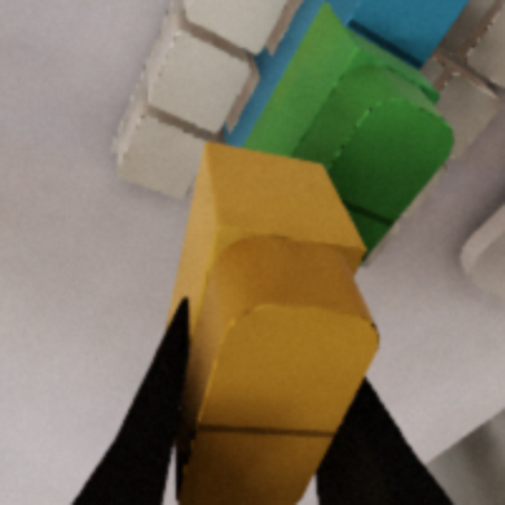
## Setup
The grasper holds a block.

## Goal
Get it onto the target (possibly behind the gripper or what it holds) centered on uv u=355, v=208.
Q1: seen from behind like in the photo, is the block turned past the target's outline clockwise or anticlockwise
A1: anticlockwise

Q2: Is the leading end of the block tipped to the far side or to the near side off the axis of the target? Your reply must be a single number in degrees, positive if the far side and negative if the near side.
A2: 6
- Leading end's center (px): (236, 259)
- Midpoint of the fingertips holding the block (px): (251, 307)
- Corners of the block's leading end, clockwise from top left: (204, 140), (324, 164), (260, 348), (163, 339)
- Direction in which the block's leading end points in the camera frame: [-0.15, -0.62, 0.77]
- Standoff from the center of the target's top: 3.5 mm
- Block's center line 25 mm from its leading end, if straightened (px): (248, 327)
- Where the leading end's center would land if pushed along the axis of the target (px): (234, 251)
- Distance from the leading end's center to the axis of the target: 34.2 mm
